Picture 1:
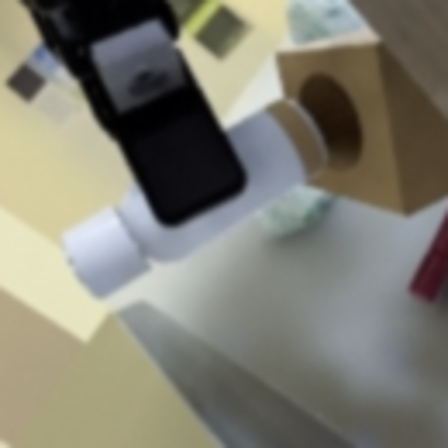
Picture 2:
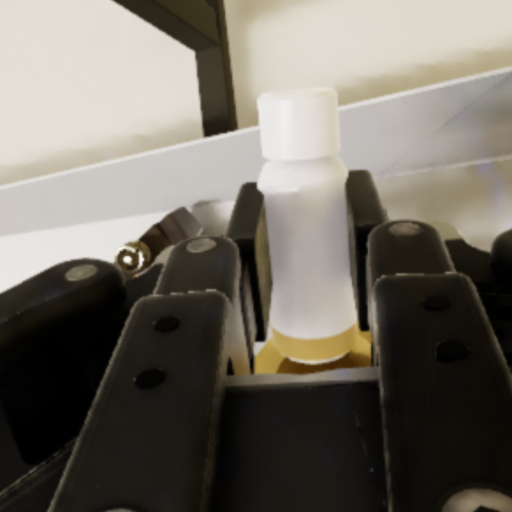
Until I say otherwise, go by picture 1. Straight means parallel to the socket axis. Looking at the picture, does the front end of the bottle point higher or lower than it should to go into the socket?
higher
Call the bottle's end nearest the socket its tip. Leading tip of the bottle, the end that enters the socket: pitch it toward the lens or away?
Away
